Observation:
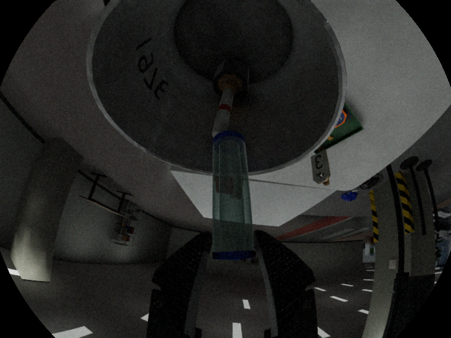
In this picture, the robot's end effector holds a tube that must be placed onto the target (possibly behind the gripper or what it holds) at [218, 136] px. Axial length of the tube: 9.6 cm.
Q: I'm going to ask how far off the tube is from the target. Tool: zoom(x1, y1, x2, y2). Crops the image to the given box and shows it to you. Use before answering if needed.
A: zoom(170, 110, 270, 210)
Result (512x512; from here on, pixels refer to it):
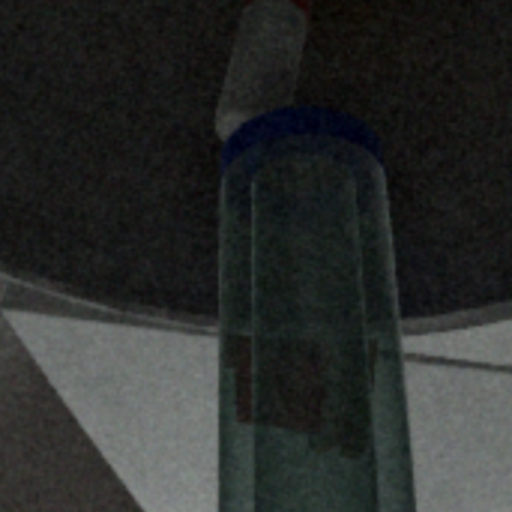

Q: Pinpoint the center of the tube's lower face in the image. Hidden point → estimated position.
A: (302, 158)

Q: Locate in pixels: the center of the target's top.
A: (248, 134)

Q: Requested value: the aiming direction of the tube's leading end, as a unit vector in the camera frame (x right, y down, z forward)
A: [-0.02, -0.88, 0.47]

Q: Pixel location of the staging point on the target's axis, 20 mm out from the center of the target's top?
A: (227, 229)

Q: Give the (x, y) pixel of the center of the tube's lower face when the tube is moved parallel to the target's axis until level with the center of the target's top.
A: (304, 145)

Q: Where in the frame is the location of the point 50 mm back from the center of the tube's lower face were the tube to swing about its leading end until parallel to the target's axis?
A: (253, 432)

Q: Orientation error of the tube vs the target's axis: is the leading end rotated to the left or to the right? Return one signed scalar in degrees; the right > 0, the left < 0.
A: -10

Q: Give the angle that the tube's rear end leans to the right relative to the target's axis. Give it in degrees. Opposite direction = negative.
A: 10

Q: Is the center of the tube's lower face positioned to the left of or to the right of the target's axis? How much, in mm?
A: right, 9.9 mm

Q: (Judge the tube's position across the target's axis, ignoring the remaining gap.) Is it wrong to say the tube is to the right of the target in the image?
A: No
